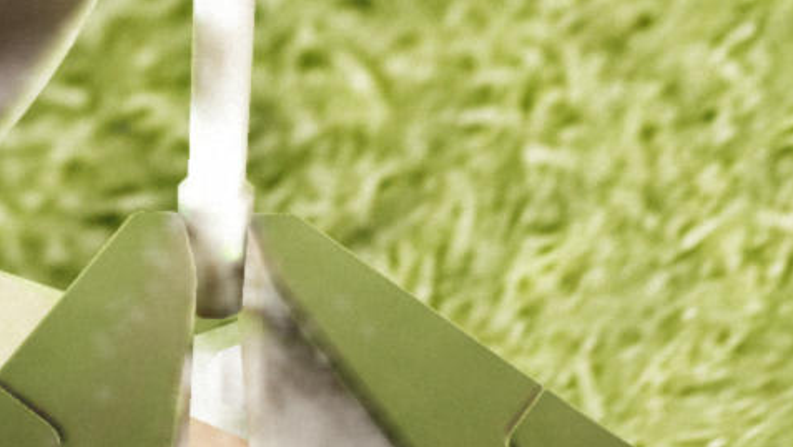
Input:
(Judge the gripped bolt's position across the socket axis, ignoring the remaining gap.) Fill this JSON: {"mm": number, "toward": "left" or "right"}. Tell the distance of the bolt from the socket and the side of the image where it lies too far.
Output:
{"mm": 4.2, "toward": "left"}

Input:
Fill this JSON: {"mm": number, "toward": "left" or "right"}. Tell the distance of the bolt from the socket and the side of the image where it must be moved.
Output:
{"mm": 4.2, "toward": "right"}

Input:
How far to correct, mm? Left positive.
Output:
-4.2 mm

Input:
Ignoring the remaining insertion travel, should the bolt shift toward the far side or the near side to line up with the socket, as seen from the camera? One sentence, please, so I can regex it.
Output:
It should shift toward the near side.

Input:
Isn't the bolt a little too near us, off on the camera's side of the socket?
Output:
No
